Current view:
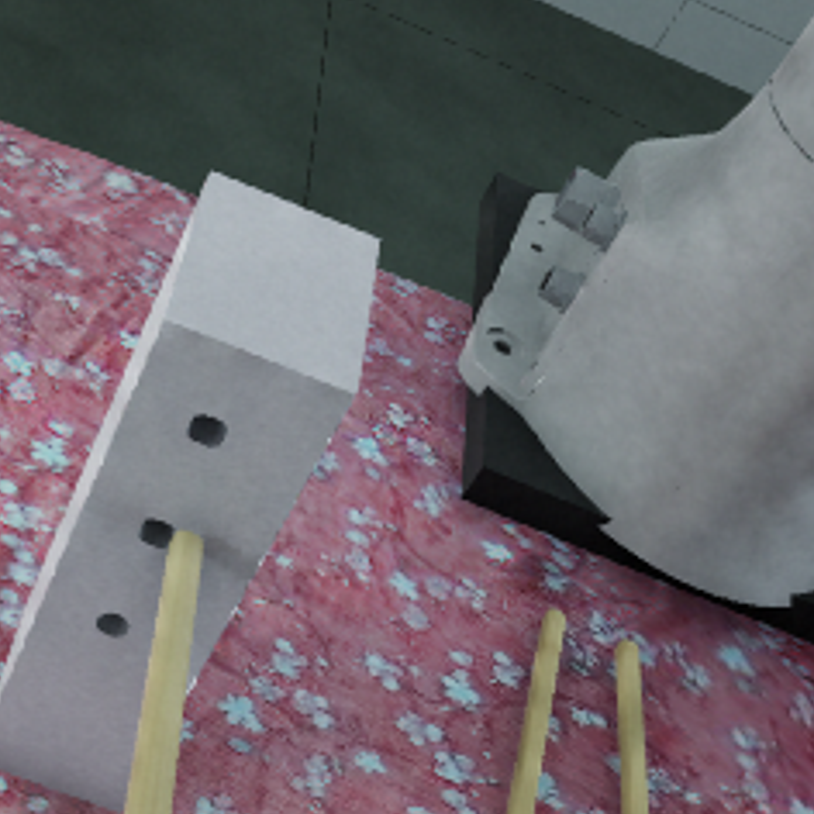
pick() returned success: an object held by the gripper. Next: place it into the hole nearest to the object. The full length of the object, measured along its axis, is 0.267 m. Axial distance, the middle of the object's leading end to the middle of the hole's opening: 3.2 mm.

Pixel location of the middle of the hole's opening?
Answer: [157, 533]
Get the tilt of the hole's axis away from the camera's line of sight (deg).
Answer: 44 deg
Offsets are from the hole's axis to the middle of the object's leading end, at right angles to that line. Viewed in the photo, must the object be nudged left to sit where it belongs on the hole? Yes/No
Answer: Yes
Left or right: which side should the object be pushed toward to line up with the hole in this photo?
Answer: left
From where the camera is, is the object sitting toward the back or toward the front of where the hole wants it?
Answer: front
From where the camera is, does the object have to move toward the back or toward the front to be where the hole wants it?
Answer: back
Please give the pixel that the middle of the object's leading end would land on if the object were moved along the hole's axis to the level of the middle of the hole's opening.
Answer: [189, 530]
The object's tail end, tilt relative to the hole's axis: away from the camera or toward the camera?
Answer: Toward
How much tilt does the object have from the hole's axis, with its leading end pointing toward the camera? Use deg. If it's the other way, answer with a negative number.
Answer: -16
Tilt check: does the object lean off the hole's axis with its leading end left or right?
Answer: Left
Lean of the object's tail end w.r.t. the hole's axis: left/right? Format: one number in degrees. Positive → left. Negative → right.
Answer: -3
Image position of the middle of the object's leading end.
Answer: [186, 540]
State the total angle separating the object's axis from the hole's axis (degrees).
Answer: 16 deg
